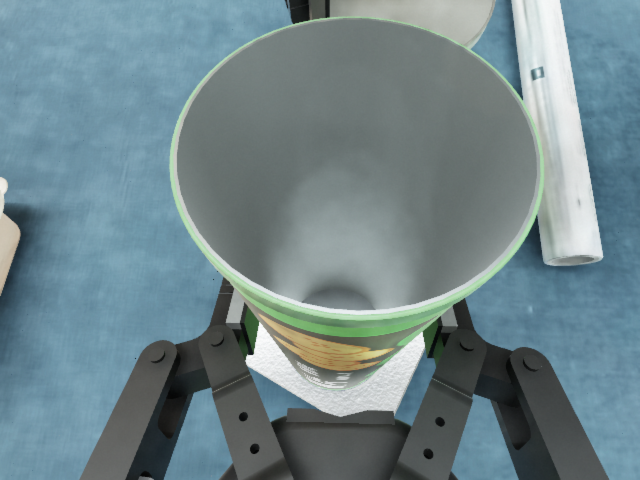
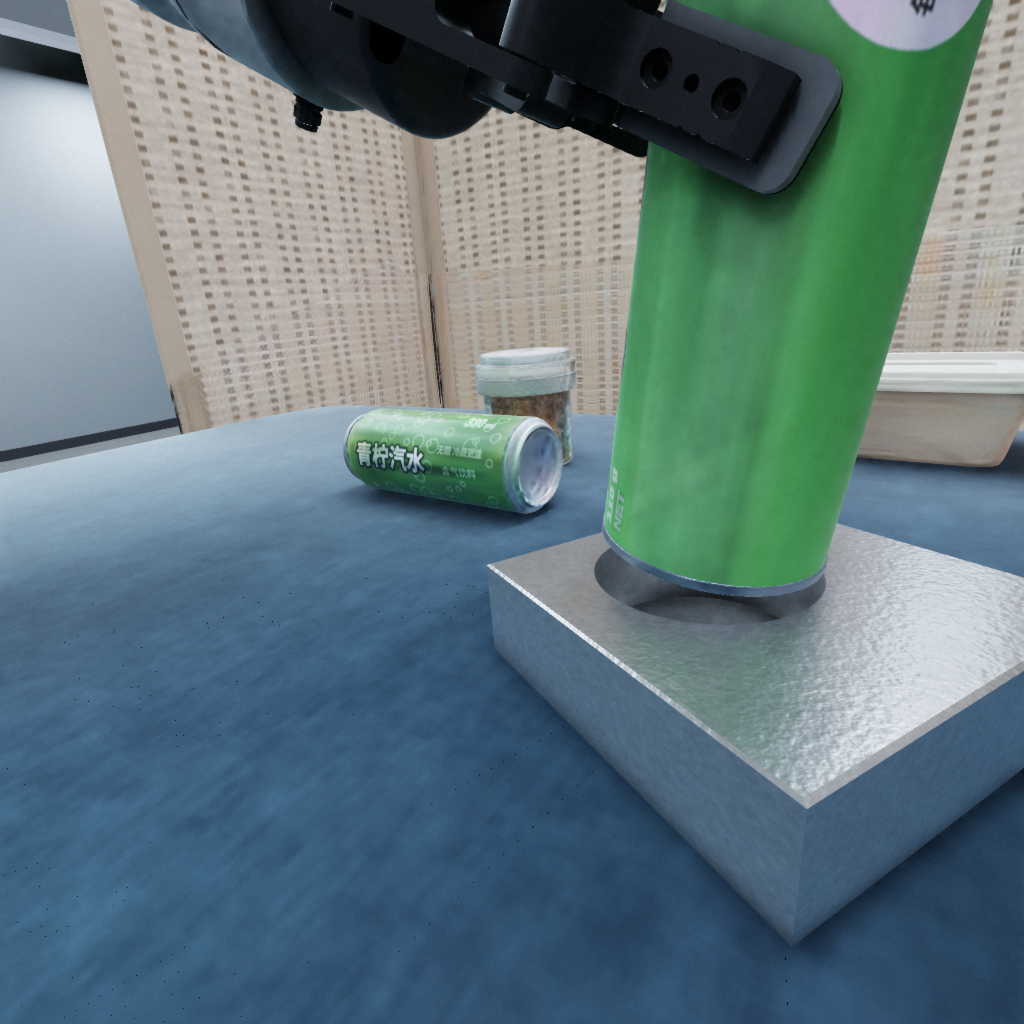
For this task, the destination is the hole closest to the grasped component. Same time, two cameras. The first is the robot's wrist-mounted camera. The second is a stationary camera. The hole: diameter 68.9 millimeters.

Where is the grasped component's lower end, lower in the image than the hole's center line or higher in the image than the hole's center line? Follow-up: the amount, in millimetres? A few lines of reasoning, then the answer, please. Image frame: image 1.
Leading end at [335, 337], hole at [340, 338]
Gap along the axis ≈ 9.2 mm
Pushed straight in, it lands at [335, 337]
Its miss has a component of 0.3 px up in the image
Scale that way ≈ 1.49 px/mm
Offset = 0.3 / 1.49 = 0.2 mm
Final answer: higher, 0.2 mm
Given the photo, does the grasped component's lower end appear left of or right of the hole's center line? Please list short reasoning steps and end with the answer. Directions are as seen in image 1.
Leading end at [335, 337], hole at [340, 338]
Gap along the axis ≈ 9.2 mm
Pushed straight in, it lands at [335, 337]
Its miss has a component of 5.2 px left
Scale that way ≈ 1.44 px/mm
Offset = 5.2 / 1.44 = 3.6 mm
Final answer: left
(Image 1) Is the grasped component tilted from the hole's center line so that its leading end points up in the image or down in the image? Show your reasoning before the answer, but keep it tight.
Leading end at [335, 337]
50 mm back along its center line: [336, 320]
If it were straight, that would be at [334, 335]
The difference has a component of 14.3 px up in the image
At about 1.88 px/mm, that's 14.3 / 1.88 = 7.6 mm
Its top leans asin(7.6 / 50) = 9° that way, so its leading end points down in the image
Final answer: down
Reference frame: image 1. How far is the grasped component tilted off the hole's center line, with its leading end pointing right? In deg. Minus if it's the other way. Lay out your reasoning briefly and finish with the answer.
Leading end at [335, 337]
50 mm back along its center line: [336, 320]
If it were straight, that would be at [334, 335]
The difference has a component of 2.0 px right
At about 1.83 px/mm, that's 2.0 / 1.83 = 1.1 mm
Its top leans asin(1.1 / 50) = 1° that way, so its leading end points left
Final answer: -1
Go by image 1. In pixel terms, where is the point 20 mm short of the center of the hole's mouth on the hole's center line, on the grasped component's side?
[340, 337]
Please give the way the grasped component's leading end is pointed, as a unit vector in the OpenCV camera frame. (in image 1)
[0.02, 0.42, 0.91]
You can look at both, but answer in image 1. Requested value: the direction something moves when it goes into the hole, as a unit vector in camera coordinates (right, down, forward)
[0.04, 0.27, 0.96]
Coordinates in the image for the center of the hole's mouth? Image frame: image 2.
[703, 569]
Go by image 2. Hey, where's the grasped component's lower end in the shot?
[708, 538]
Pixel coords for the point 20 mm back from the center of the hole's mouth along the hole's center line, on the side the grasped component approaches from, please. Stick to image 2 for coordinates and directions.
[705, 509]
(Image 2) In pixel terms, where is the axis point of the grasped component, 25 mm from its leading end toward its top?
[723, 464]
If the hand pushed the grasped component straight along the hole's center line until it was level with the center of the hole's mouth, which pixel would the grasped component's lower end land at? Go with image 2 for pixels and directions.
[707, 565]
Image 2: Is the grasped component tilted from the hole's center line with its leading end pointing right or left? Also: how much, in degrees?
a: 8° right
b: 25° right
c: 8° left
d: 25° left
c
